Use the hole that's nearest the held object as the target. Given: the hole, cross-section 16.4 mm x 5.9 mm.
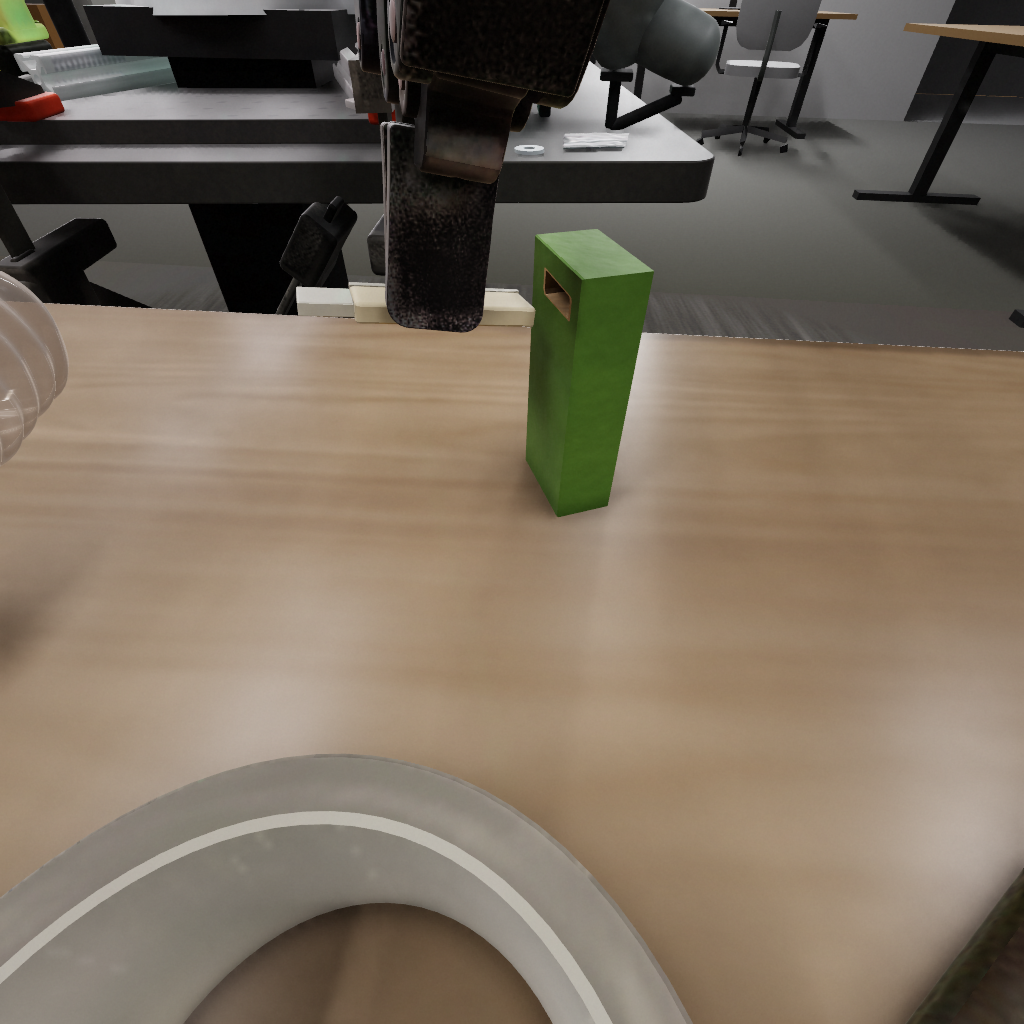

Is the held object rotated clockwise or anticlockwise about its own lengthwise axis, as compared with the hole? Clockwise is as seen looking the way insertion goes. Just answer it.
Anticlockwise

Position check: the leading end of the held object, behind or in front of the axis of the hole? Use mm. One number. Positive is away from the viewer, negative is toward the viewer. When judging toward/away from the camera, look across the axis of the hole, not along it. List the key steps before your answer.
Leading end at (525, 307), hole at (556, 293)
Gap along the axis ≈ 6.8 mm
Pushed straight in, it lands at (549, 304)
Its miss has a component of 7.7 px away from the viewer
Scale that way ≈ 1.41 px/mm
Offset = 7.7 / 1.41 = 5.5 mm
=> 5.5

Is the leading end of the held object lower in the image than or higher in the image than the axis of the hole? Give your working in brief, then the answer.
Leading end at (525, 307), hole at (556, 293)
Gap along the axis ≈ 6.8 mm
Pushed straight in, it lands at (549, 304)
Its miss has a component of 9.8 px toward the bottom of the picture
Scale that way ≈ 4.16 px/mm
Offset = 9.8 / 4.16 = 2.4 mm
=> Lower

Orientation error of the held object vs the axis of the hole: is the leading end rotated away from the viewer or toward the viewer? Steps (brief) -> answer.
If it were straight, the held object would be seen about 72° from end-on
It's seen about 69° from end-on
Its rear end leans 72 - 69 = 3° toward the viewer, so its leading end points away from the viewer
=> Away

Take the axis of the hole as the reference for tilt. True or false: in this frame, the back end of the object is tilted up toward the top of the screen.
True

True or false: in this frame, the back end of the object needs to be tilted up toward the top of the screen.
False
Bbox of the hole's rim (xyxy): [544, 270, 569, 317]
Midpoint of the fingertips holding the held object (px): (433, 312)
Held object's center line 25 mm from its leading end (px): (430, 304)
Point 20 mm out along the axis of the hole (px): (480, 303)
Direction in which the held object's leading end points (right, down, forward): [0.94, -0.10, 0.33]
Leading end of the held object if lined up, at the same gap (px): (531, 296)
